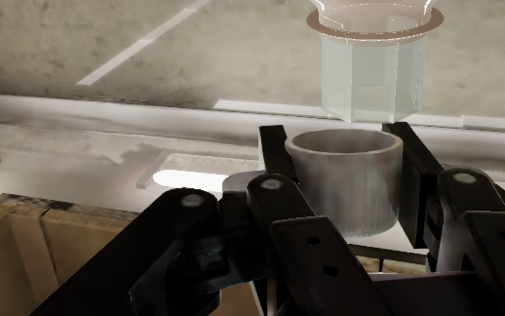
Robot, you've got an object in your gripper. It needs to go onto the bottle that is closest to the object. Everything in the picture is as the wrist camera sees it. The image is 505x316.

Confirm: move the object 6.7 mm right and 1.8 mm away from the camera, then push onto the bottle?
Not yet. Swing the object's tail end 15 degrees away from the camera, pivoting on its leading end. Then make that move, and slide it straight on.
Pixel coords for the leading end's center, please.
(342, 139)
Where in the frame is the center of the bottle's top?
(369, 101)
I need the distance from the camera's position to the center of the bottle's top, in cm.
15.1 cm
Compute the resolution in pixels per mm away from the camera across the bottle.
1.6
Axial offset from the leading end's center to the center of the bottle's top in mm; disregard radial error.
10.6 mm
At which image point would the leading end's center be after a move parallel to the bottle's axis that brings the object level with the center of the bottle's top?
(343, 104)
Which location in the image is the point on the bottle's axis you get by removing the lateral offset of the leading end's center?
(367, 136)
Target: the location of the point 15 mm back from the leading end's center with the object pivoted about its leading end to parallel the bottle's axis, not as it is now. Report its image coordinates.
(342, 184)
